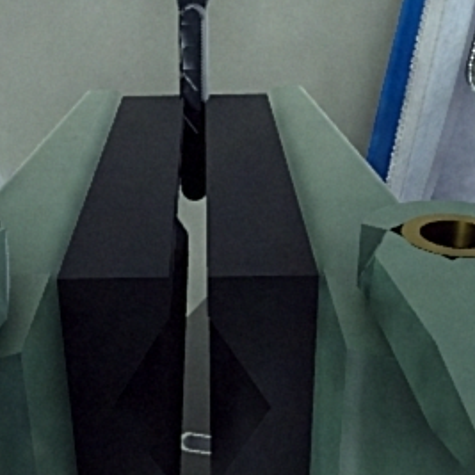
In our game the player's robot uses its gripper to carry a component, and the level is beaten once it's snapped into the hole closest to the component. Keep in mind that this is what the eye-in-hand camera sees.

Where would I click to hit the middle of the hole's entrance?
(202, 443)
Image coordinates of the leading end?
(195, 200)
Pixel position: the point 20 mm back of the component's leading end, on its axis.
(193, 31)
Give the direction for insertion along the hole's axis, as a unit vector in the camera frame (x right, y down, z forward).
[-0.10, 0.90, 0.42]
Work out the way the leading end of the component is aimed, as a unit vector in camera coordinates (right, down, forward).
[0.01, 0.98, 0.18]
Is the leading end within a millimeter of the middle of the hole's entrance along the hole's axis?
No
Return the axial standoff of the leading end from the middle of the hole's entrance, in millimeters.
34.4 mm
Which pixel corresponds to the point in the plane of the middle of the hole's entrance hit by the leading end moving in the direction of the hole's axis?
(170, 429)
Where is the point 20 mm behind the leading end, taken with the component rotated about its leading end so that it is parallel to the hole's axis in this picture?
(213, 34)
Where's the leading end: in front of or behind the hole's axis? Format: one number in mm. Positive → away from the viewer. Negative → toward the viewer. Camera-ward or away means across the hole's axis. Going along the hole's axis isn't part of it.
2.3
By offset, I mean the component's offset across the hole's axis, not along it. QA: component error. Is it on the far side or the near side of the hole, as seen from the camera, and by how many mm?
Far side, 2.3 mm
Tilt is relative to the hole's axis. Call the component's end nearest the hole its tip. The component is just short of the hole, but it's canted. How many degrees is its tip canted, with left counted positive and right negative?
-7°
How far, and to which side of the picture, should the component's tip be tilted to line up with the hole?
7° to the left
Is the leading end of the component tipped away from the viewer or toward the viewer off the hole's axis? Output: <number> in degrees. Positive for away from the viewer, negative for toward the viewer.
-15
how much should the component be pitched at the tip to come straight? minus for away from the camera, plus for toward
-15°
